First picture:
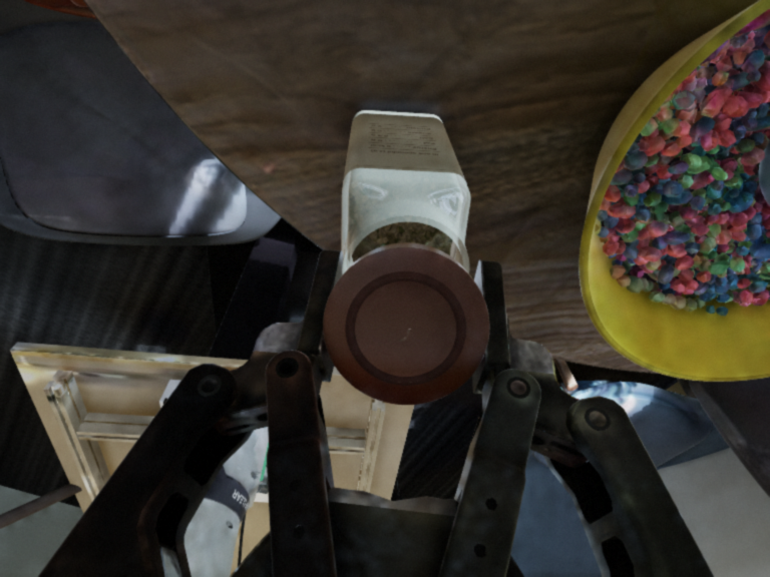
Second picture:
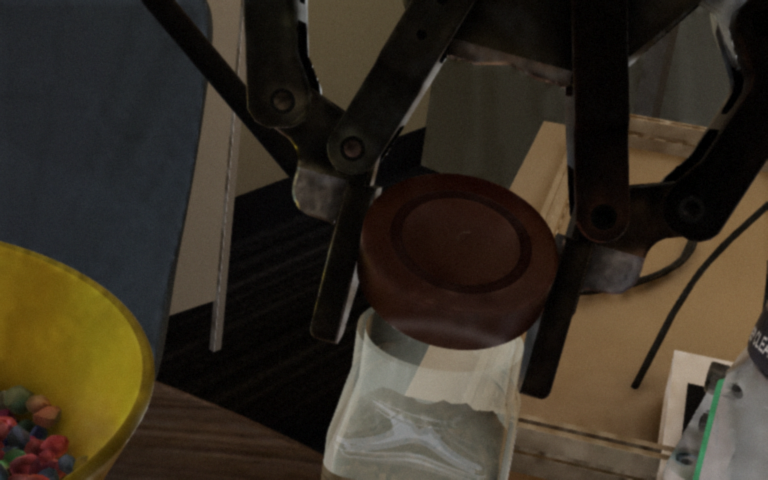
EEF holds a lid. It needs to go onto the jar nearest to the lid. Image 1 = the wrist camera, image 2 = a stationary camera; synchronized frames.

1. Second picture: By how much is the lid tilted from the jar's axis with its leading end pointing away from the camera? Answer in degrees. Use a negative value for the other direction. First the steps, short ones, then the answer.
If it were straight, the lid would be seen about 66° from end-on
It's seen about 44° from end-on
Its back end leans 66 - 44 = 22° towards the camera, so its leading end points away from the camera
Final answer: 22
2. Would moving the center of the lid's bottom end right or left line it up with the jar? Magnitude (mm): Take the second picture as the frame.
left, 0.4 mm
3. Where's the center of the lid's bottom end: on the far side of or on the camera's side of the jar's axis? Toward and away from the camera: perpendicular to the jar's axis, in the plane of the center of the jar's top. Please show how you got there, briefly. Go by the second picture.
The second picture: leading end at [451, 276], jar at [440, 334]
The first picture: leading end at [406, 317], jar at [405, 273]
Let g be the gap along the axis, d the offset away from the second picture's camera, and s the offset to the right in the second picture
s ≈ 0.4 mm
In the second picture it looks 13.7 mm out along the axis: 0.9 g + 0.44 d = 13.7
In the first picture it looks 12.9 mm out along the axis: 0.56 g + 0.83 d - 0.08 s = 12.9
Solving: g = 11.3 mm, d = 7.9 mm
Final answer: far side
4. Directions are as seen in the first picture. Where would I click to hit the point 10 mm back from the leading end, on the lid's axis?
[405, 327]
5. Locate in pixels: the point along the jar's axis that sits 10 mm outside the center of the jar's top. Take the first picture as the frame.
[407, 292]
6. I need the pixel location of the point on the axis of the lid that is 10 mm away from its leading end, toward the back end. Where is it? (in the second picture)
[459, 246]
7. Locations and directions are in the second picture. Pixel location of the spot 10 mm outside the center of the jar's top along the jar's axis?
[447, 295]
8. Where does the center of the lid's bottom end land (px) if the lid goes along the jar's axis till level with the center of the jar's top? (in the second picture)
[444, 320]
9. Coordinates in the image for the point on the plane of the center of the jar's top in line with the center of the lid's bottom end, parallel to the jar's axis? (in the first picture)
[404, 294]
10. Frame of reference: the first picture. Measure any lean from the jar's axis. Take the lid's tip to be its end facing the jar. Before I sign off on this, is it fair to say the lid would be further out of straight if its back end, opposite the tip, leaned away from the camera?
No
